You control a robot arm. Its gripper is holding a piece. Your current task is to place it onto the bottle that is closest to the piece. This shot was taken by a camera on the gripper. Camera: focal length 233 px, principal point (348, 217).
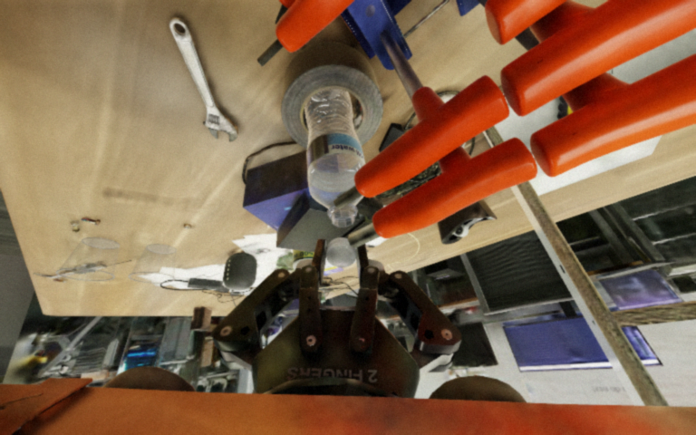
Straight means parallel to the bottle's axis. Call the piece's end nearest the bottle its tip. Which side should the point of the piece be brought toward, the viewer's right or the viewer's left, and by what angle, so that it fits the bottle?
The viewer's left, 5°

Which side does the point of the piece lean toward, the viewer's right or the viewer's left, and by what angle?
The viewer's right, 5°

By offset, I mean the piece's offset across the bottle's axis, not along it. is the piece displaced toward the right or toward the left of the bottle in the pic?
toward the left

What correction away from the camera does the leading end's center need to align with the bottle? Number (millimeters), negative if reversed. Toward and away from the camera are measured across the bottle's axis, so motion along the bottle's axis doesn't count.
-1.8

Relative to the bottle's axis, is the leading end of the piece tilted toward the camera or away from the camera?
away

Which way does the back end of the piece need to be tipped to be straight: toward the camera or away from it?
The back end needs to be tipped away from the camera.

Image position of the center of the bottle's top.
(343, 221)

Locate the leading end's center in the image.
(341, 249)

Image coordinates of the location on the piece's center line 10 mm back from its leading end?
(341, 256)

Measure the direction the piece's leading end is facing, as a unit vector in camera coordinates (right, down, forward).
[0.00, -0.56, 0.83]

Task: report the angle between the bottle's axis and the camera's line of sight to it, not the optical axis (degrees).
61

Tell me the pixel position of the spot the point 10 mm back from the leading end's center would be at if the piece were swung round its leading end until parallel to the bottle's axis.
(342, 259)

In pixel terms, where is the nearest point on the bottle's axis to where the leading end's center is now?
(346, 247)
